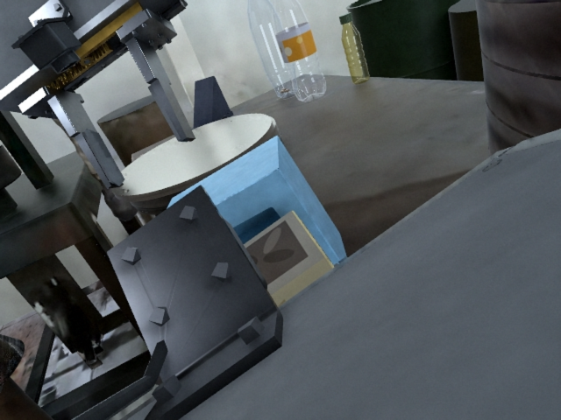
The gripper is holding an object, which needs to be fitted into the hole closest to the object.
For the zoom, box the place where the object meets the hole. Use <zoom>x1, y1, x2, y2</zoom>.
<zoom>100, 160, 360, 420</zoom>
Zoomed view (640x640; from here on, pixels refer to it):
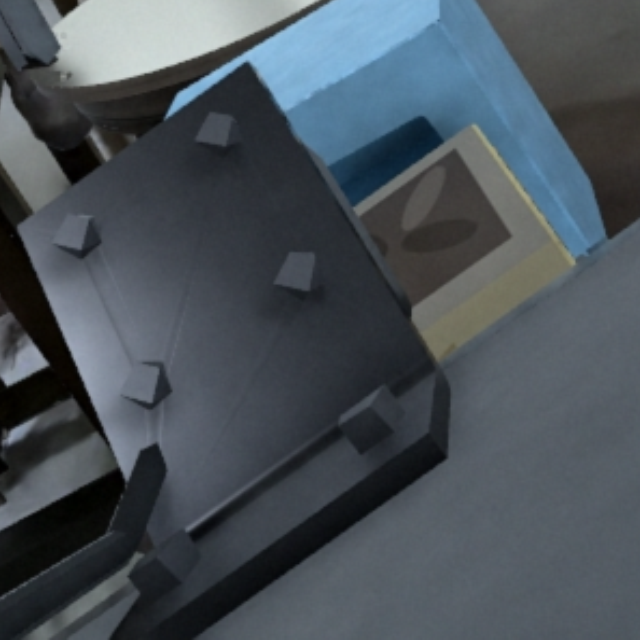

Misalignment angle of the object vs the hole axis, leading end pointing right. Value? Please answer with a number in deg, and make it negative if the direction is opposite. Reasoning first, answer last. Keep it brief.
Leading end at [396, 222]
30 mm back along its center line: [427, 291]
If it were straight, that would be at [394, 302]
The difference has a component of 32.8 px right
At about 4.76 px/mm, that's 32.8 / 4.76 = 6.9 mm
Its rear end leans asin(6.9 / 30) = 13° that way, so its leading end points left
Answer: -13

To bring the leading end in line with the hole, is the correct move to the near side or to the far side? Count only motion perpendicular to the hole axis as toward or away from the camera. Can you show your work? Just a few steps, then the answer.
Leading end at [396, 222], hole at [348, 202]
Gap along the axis ≈ 18.9 mm
Pushed straight in, it lands at [398, 179]
Its miss has a component of 26.3 px to the near side
Scale that way ≈ 3.32 px/mm
Offset = 26.3 / 3.32 = 7.9 mm
Answer: Far side

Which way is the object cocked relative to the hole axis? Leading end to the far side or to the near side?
Far side

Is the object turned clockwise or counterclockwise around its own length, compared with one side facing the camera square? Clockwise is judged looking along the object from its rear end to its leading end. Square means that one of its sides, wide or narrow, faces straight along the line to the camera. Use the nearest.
Counterclockwise
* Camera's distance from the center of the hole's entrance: 25.4 cm
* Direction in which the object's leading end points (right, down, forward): [-0.26, -0.40, 0.88]
